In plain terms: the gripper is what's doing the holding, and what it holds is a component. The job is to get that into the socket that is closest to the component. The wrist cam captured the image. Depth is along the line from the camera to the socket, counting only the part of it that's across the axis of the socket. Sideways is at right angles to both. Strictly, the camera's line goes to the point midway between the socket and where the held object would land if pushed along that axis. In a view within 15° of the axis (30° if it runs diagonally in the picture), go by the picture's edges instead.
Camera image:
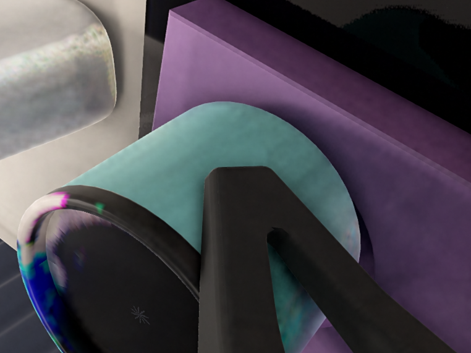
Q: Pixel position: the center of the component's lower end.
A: (255, 207)
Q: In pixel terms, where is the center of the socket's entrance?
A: (269, 234)
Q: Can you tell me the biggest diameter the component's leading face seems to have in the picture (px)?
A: 233 px
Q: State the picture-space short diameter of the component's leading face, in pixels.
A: 159 px
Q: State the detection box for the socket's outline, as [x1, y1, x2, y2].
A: [181, 130, 374, 327]
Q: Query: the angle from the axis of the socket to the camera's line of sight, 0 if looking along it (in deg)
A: 49°
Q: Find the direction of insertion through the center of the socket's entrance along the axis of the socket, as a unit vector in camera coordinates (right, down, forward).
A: [0.55, -0.42, 0.73]
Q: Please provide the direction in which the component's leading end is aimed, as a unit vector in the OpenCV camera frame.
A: [0.52, -0.43, 0.73]
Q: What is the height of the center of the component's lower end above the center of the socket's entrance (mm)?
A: 6.1 mm
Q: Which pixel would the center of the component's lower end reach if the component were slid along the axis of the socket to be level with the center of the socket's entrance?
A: (267, 197)
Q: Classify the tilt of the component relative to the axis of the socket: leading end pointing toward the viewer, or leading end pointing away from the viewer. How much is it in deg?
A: away, 1°
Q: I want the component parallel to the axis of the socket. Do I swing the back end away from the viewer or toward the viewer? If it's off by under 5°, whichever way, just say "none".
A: none
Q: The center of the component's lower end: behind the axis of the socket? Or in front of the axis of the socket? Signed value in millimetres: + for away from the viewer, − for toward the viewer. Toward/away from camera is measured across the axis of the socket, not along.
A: -10.0
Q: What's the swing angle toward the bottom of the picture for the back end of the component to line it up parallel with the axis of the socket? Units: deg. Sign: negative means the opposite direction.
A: -1
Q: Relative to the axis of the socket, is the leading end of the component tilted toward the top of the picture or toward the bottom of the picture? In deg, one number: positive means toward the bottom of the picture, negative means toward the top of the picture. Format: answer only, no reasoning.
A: -1
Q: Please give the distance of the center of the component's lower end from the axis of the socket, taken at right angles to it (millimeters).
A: 12.8 mm
